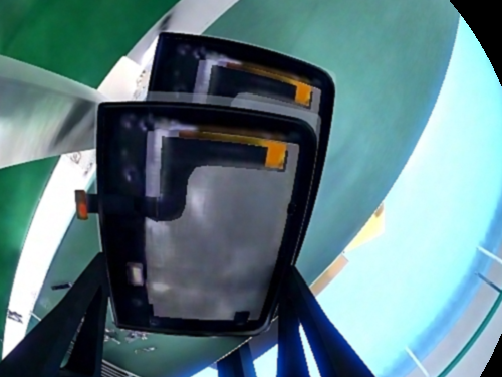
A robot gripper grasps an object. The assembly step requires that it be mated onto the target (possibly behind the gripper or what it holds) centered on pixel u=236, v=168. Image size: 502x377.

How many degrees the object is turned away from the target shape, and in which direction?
4° counterclockwise
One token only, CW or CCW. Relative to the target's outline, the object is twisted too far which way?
CCW
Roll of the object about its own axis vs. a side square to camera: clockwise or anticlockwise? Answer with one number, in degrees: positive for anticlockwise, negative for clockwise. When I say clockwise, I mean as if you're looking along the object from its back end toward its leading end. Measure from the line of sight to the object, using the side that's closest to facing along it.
-5
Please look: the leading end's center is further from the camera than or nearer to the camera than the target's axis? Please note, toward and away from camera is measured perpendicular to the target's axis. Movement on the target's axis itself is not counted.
Further
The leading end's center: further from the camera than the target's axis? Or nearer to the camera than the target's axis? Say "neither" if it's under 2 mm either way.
Further
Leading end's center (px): (199, 240)
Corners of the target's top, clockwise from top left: (158, 30), (337, 74), (288, 284), (130, 268)
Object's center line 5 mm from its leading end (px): (199, 245)
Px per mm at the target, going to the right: 2.2
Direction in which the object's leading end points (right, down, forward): [-0.01, -0.33, 0.94]
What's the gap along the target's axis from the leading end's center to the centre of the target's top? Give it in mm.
Can't tell exactly when looking along the axis: probably 2 to 13 mm. A side view would help.
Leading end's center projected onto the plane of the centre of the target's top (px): (199, 236)
